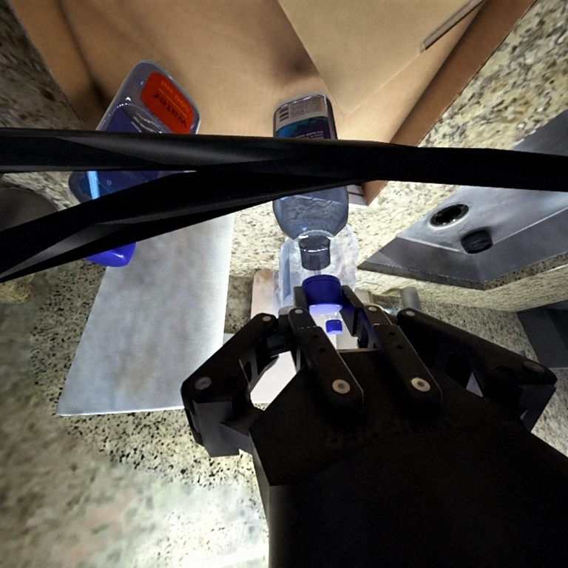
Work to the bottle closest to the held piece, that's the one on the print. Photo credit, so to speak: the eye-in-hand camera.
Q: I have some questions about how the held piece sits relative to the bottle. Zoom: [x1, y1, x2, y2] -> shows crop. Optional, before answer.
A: [270, 230, 370, 330]
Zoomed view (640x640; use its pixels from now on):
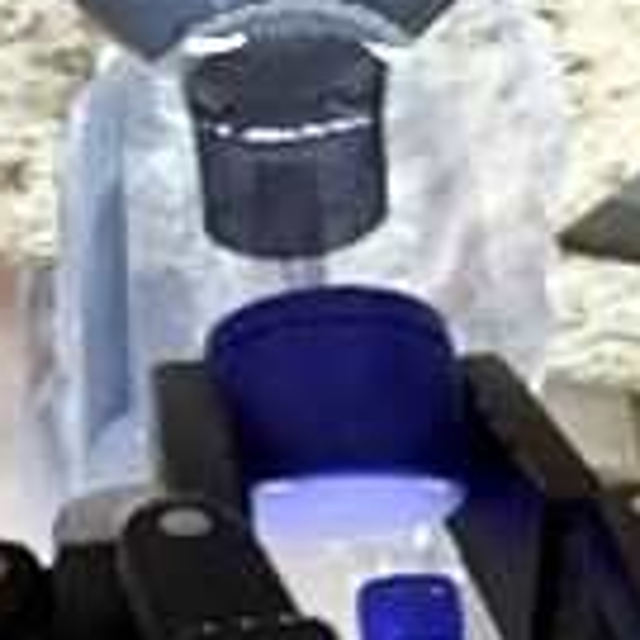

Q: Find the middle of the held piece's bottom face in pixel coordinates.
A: (323, 335)

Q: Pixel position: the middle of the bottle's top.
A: (295, 216)

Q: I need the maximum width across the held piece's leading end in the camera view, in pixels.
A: 248 px

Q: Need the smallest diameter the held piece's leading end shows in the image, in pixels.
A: 97 px

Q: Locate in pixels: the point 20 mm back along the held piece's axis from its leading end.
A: (338, 496)

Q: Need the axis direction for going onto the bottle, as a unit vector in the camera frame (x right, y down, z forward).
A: [-0.02, -0.91, 0.41]

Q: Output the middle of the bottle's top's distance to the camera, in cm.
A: 17.2 cm

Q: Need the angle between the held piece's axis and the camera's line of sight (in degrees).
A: 67 deg

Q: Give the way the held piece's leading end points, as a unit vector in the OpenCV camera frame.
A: [-0.02, -0.92, 0.40]

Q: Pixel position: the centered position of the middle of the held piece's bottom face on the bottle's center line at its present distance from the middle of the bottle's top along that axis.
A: (304, 319)

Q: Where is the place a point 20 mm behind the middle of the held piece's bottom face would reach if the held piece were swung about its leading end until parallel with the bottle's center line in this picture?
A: (338, 495)

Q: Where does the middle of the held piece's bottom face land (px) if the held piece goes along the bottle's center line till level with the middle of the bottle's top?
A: (313, 234)

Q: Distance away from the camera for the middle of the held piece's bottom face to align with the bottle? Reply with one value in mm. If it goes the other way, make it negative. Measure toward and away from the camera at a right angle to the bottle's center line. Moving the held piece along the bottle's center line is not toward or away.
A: -4.9

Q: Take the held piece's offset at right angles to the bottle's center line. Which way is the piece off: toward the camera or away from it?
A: Away from the camera, 4.9 mm.

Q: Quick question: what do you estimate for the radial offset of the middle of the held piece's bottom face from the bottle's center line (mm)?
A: 5.2 mm
